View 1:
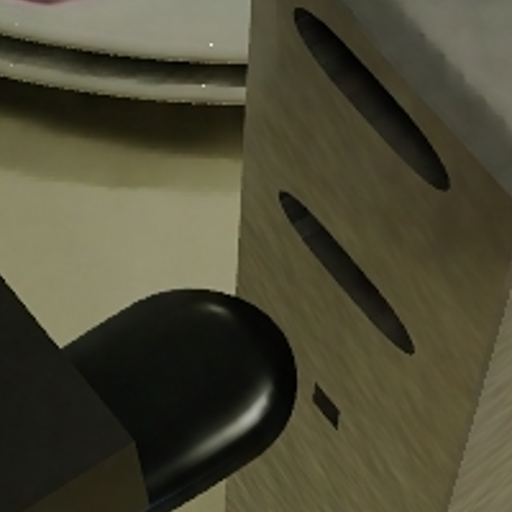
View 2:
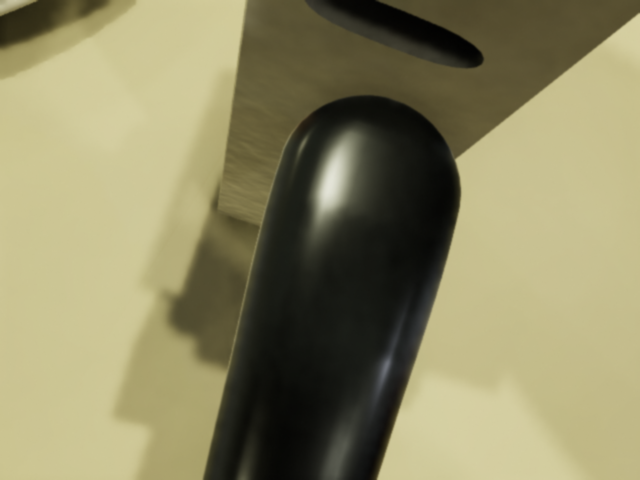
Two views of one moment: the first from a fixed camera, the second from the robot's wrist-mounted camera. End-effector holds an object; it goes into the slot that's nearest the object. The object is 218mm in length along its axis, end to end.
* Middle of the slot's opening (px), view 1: (345, 271)
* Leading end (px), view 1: (276, 324)
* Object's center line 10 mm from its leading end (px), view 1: (194, 378)
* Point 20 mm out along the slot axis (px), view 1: (182, 365)
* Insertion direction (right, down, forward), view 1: [0.73, -0.48, 0.48]
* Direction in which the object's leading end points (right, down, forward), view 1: [0.73, -0.54, 0.41]
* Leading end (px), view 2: (393, 100)
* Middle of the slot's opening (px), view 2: (395, 29)
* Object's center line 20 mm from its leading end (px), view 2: (351, 266)
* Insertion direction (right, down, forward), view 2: [0.26, -0.92, 0.28]
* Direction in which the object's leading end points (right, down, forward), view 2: [0.25, -0.95, 0.19]
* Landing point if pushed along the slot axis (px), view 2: (411, 30)
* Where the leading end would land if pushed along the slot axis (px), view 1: (356, 278)
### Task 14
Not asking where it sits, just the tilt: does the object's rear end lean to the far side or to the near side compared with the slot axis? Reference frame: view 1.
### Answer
Far side
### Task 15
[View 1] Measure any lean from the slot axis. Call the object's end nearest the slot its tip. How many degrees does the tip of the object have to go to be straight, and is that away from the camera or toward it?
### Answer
4°, away from the camera
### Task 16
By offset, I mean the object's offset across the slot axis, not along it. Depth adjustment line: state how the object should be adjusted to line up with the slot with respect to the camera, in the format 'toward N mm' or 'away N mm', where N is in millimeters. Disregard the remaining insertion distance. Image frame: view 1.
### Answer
away 1.6 mm
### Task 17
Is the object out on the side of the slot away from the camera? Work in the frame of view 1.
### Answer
No
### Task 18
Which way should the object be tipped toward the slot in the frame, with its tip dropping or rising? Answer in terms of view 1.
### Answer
dropping
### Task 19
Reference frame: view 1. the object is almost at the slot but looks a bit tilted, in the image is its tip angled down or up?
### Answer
its tip is angled up.
